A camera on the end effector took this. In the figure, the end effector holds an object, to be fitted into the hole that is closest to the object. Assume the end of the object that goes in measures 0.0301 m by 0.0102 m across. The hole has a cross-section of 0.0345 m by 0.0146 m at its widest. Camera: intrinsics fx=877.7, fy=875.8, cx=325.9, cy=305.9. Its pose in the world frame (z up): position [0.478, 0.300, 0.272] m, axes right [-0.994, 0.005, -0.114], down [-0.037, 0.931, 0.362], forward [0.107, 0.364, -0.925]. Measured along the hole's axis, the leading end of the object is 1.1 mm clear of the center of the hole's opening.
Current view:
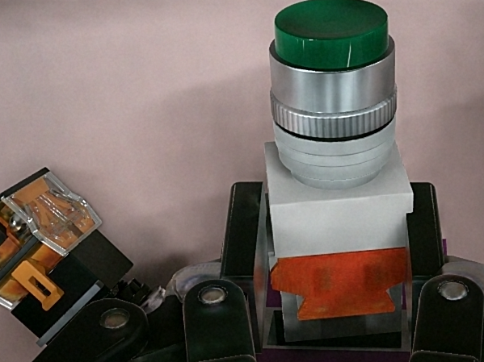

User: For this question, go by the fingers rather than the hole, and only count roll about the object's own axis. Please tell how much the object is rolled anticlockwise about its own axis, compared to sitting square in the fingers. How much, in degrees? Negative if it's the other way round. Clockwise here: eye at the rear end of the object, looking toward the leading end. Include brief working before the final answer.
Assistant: Across its leading end, its midline runs from [284, 329] to [398, 319]
Square in the fingers, that would run from [284, 325] to [399, 323]
So it's rolled about 6° anticlockwise
Answer: 6

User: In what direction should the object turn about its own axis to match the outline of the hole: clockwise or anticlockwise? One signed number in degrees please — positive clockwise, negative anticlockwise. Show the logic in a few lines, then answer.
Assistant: Across its leading end, its midline runs from [284, 329] to [398, 319]
Matched to the hole, that would run from [284, 323] to [399, 325]
So it's rolled about 10° anticlockwise
Answer: 10

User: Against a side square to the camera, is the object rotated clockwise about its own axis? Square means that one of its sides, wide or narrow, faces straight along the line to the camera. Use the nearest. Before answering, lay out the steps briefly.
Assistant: Across its leading end, its midline runs from [284, 329] to [398, 319]
Square to the camera, that would run from [284, 326] to [398, 322]
So it's rolled about 5° anticlockwise
Answer: No

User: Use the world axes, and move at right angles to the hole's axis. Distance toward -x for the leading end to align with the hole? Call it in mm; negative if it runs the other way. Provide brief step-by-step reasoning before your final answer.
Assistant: Move to the right ≈ -1.6 mm, along [-0.99, -0.03, -0.12]
Move further from the camera ≈ -0.2 mm, along [0.12, -0.29, -0.95]
x: -1.6 × -0.99 + -0.2 × 0.12 = 1.6 mm
Answer: -1.6

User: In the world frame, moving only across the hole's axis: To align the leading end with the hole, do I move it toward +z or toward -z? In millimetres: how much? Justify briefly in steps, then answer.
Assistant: Move to the right ≈ -1.6 mm, along [-0.99, -0.03, -0.12]
Move further from the camera ≈ -0.2 mm, along [0.12, -0.29, -0.95]
z: -1.6 × -0.12 + -0.2 × -0.95 = 0.4 mm
Answer: +z, 0.4 mm

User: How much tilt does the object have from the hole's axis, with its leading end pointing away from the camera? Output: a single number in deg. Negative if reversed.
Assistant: 1

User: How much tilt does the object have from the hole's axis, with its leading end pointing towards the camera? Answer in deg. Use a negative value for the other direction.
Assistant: -1

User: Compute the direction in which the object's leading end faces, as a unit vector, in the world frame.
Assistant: [0.00, 0.95, -0.31]

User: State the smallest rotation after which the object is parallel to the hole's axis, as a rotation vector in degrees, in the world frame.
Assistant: [1, 0, 0]
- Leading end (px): [341, 324]
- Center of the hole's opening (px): [335, 328]
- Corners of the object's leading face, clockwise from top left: [282, 317], [395, 307], [401, 331], [285, 342]
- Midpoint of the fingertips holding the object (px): [338, 220]
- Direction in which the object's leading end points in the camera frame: [0.04, 0.77, 0.63]
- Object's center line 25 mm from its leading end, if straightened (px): [338, 245]
